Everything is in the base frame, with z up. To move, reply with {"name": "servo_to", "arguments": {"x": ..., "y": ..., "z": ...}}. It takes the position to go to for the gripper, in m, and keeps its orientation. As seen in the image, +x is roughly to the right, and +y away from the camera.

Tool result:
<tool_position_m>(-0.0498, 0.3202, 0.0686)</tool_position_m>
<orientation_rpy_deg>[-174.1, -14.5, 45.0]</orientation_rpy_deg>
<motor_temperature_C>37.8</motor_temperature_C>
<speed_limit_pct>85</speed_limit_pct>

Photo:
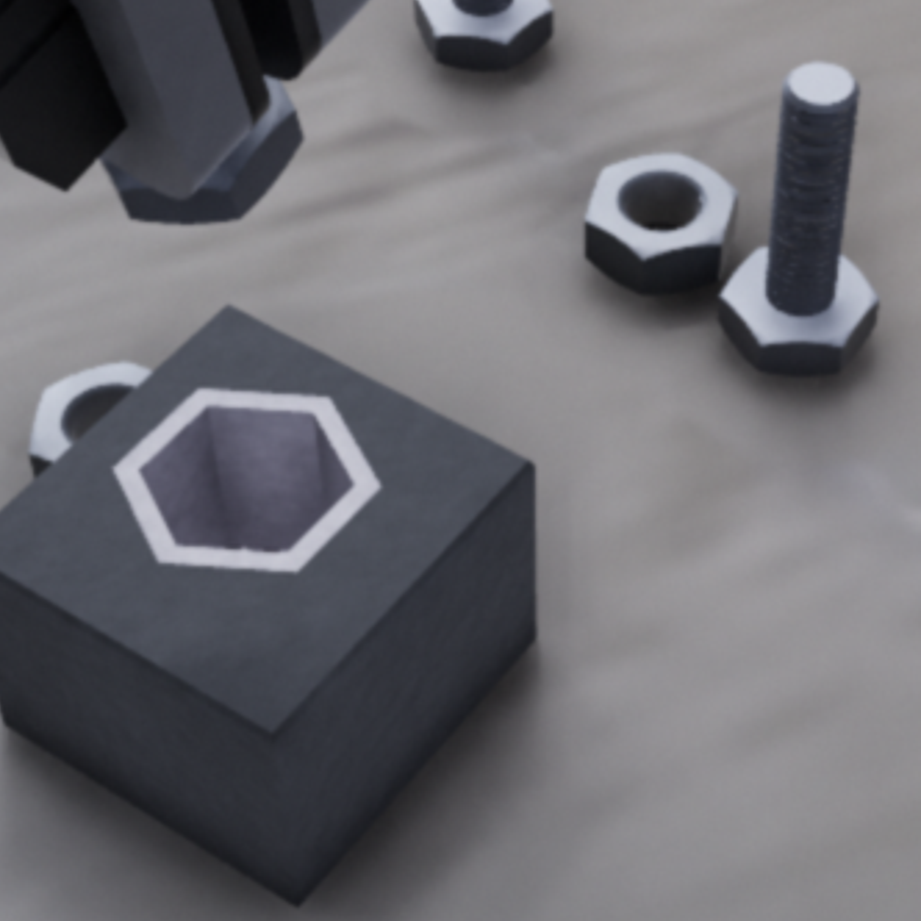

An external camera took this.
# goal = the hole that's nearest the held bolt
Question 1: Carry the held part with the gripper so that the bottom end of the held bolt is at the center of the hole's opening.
{"name": "servo_to", "arguments": {"x": -0.0498, "y": 0.3198, "z": 0.0384}}
